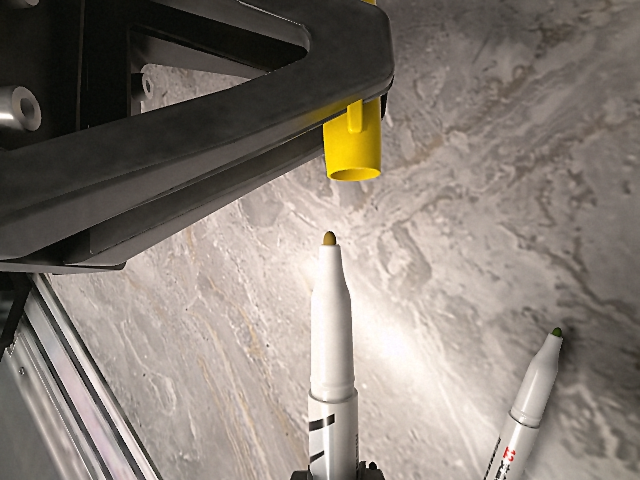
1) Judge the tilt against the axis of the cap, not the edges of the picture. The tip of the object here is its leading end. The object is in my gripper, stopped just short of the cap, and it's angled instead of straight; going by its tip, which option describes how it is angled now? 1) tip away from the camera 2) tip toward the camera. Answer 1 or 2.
2

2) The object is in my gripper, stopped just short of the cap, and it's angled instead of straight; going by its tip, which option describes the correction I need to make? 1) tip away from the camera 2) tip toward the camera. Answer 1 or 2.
1

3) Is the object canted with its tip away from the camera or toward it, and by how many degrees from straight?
Tip toward the camera, 11°

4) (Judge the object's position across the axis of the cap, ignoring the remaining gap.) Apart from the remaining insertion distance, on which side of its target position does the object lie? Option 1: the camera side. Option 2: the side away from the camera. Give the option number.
1

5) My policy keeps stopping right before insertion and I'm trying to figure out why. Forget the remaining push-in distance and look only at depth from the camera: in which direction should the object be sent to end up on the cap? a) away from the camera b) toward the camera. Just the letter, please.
a

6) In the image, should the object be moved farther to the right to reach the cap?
Yes
